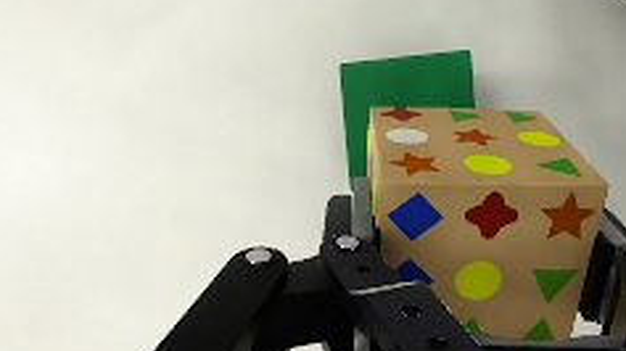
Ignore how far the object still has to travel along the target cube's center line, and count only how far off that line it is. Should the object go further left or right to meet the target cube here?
left
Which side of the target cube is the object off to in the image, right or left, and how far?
Right, 14 mm
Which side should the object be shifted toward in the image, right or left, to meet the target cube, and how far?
Left, 14 mm
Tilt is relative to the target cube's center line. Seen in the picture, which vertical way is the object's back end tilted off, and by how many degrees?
Down, 23°
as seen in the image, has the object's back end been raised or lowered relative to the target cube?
it's been lowered.
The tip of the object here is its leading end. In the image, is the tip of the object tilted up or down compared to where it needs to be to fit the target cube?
up
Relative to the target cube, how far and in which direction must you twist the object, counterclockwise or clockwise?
Twist it 9° counterclockwise.
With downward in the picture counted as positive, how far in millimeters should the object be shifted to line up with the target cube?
-21 mm
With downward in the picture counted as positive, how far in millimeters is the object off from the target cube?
+21 mm
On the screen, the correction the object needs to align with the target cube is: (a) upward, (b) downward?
(a) upward
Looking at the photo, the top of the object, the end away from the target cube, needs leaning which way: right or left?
left
